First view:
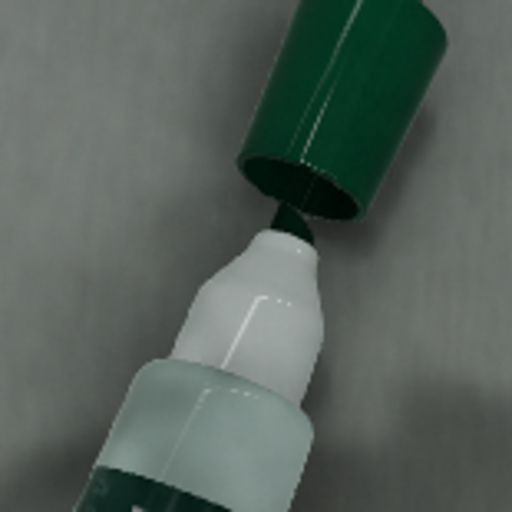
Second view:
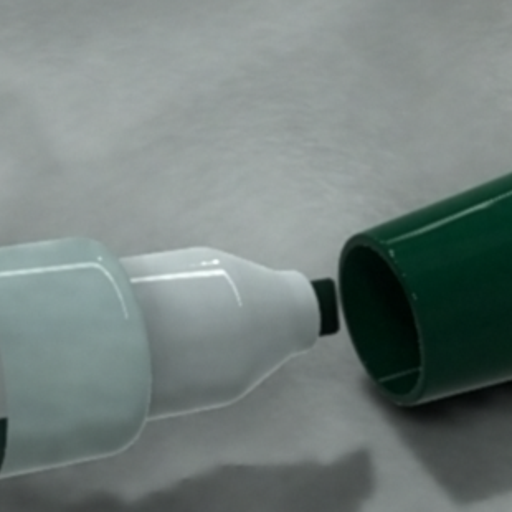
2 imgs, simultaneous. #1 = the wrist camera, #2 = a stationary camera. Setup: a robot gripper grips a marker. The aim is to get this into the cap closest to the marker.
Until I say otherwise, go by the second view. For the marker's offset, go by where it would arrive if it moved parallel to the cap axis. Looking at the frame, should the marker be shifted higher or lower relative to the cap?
Lower
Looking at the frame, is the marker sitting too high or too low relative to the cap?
Too high
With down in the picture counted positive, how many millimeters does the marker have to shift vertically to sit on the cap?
2.4 mm
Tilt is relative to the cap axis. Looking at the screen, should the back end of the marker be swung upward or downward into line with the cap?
downward
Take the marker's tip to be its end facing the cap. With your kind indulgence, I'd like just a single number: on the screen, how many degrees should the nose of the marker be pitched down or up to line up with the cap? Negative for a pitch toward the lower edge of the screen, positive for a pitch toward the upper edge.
+7°
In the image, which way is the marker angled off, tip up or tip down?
Tip down
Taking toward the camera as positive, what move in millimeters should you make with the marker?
-1.1 mm
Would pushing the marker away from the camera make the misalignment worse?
No
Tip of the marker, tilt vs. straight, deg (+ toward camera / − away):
-6°
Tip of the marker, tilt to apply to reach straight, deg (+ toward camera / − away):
6°
